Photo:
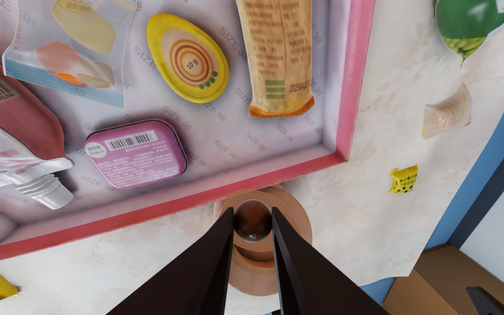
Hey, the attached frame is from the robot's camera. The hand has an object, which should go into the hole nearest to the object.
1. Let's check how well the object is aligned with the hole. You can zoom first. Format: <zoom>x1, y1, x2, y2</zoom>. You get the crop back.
<zoom>150, 110, 350, 310</zoom>
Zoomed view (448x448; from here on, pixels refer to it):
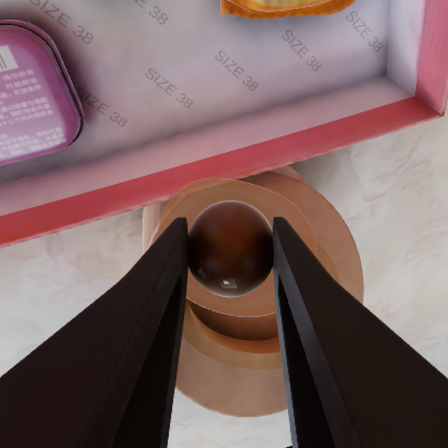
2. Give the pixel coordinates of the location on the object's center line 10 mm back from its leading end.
[236, 243]
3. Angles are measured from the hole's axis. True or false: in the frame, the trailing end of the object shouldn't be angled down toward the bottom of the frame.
False
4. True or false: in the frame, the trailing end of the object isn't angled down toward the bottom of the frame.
True
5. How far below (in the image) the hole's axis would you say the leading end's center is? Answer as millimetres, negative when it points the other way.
-20
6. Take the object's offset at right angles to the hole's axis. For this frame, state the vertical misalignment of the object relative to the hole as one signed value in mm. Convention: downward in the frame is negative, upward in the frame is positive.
+20 mm
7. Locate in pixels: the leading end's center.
[236, 241]
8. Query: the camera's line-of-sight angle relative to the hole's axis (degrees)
21
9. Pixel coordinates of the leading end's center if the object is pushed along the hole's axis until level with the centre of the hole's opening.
[225, 231]
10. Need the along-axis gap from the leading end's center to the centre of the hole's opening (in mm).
21
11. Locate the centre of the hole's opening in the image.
[257, 287]
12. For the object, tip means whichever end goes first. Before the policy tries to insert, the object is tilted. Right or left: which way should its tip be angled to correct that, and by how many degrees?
Left, 11 degrees
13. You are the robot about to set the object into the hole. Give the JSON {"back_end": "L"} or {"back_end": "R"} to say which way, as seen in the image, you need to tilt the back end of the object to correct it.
{"back_end": "R"}
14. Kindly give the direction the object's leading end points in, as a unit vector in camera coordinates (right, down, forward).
[0.02, 0.29, 0.96]
